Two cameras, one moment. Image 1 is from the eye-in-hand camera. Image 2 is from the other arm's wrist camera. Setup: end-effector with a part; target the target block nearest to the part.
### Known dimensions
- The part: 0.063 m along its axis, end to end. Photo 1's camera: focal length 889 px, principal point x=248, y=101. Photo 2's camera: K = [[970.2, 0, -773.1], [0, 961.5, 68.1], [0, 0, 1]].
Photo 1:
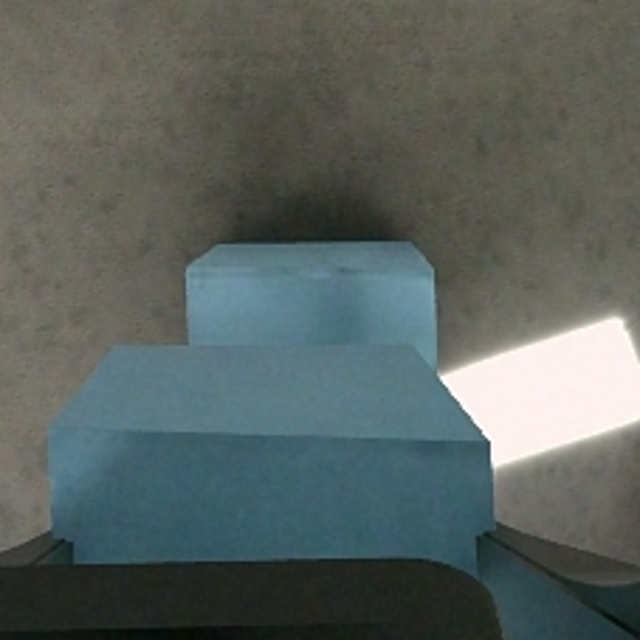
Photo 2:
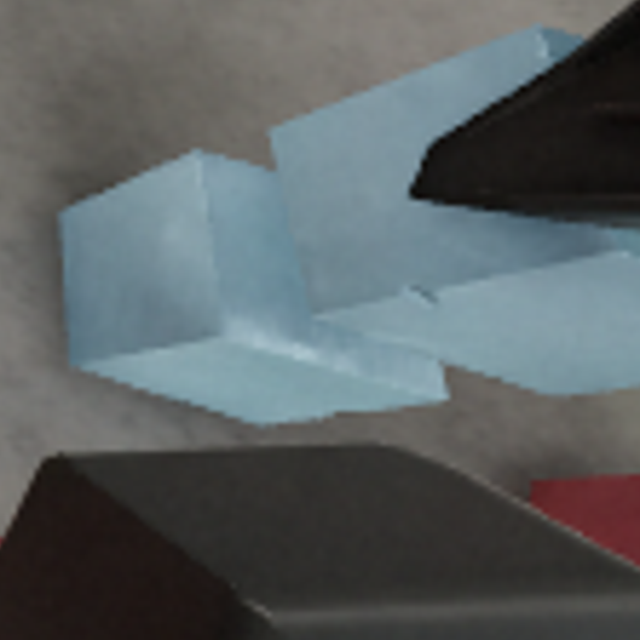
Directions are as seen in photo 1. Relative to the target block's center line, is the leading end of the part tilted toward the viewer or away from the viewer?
away

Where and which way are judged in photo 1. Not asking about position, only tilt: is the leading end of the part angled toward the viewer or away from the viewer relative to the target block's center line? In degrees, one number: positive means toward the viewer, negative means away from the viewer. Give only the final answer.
-2

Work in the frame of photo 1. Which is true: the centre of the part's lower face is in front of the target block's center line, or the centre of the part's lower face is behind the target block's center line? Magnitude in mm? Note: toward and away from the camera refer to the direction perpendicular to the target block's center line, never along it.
behind, 10.4 mm

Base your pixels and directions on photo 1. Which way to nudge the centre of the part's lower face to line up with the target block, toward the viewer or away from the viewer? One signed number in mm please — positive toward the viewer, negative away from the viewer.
+10.4
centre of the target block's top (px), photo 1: x=312, y=402
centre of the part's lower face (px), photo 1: x=266, y=492
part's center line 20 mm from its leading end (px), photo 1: x=266, y=532
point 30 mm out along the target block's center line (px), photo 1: x=308, y=443
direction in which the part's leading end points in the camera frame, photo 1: [0.01, 0.09, 1.00]
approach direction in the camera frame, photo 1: [0.10, 0.06, 0.99]
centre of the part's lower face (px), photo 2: x=400, y=255
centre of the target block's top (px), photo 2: x=316, y=267
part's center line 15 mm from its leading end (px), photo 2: x=466, y=238
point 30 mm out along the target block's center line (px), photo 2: x=421, y=237
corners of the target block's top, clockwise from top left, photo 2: x=195, y=148, x=403, y=201, x=453, y=402, x=223, y=338
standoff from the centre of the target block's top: 32.2 mm
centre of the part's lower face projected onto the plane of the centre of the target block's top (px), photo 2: x=289, y=286
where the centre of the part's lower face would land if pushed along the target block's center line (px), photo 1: x=276, y=441
